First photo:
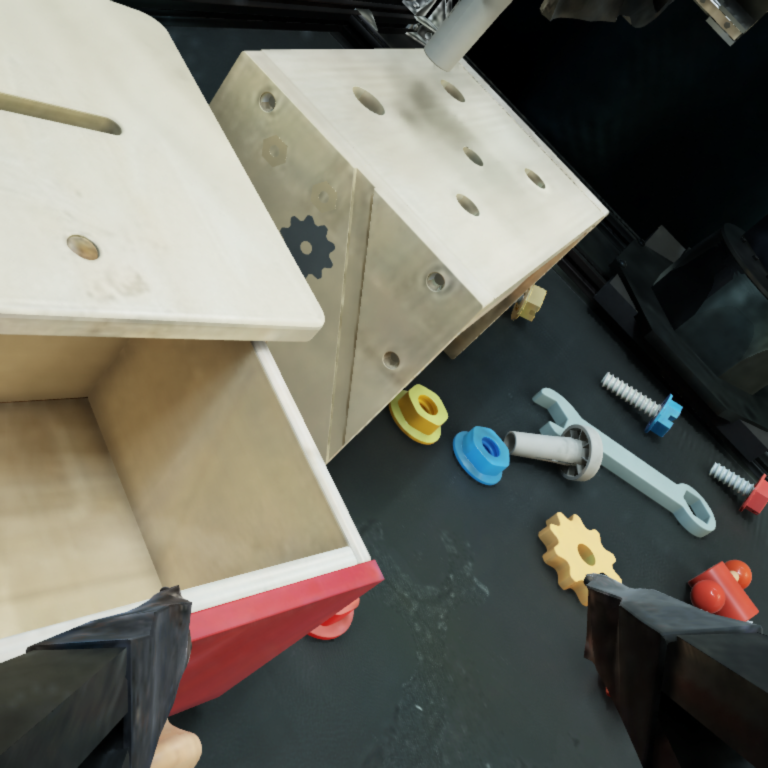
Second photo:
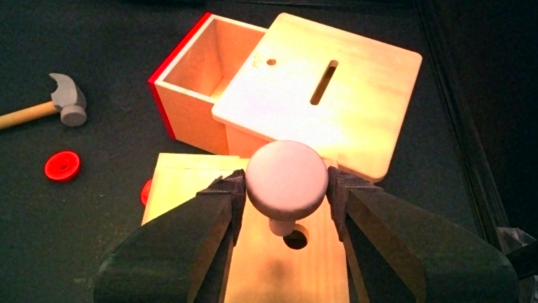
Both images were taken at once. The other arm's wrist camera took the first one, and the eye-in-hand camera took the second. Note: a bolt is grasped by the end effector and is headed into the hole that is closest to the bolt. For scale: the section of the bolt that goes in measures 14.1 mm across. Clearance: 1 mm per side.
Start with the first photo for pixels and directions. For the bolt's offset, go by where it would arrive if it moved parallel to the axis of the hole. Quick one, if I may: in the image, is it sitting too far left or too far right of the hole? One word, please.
right
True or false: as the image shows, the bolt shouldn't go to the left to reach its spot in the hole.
False
